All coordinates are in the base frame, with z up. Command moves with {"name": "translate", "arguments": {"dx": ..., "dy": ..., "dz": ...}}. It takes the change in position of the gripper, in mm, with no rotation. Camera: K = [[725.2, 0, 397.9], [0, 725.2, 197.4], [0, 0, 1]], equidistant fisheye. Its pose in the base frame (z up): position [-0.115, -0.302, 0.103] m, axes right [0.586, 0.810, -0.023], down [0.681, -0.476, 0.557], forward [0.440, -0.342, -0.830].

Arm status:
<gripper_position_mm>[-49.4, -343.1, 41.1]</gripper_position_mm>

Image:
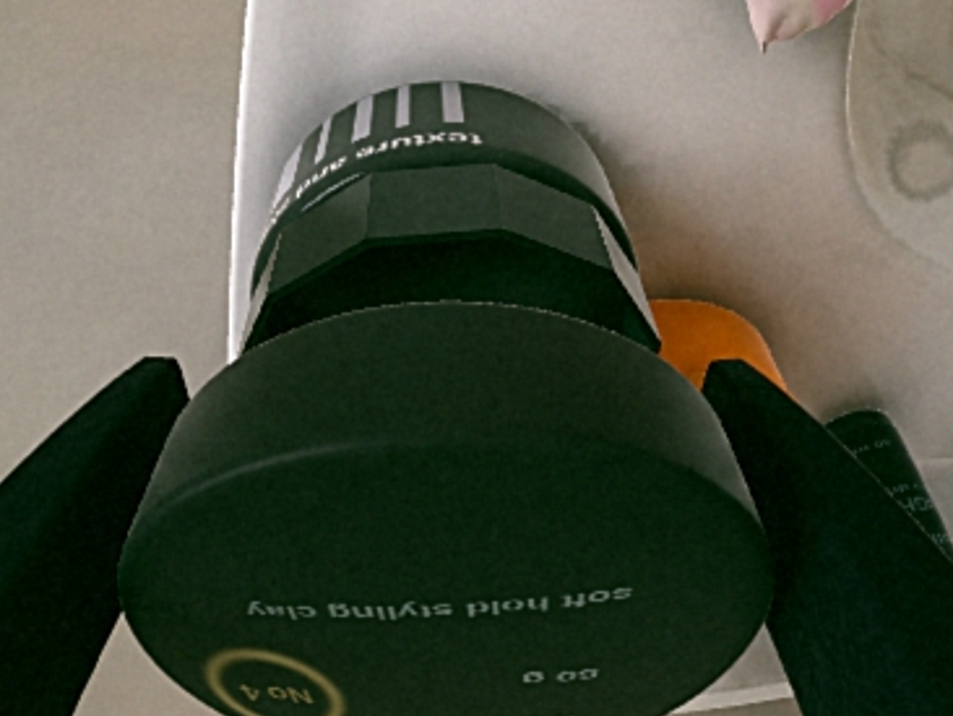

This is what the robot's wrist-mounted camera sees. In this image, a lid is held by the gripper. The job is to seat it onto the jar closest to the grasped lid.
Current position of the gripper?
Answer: [-49.4, -343.1, 41.1]
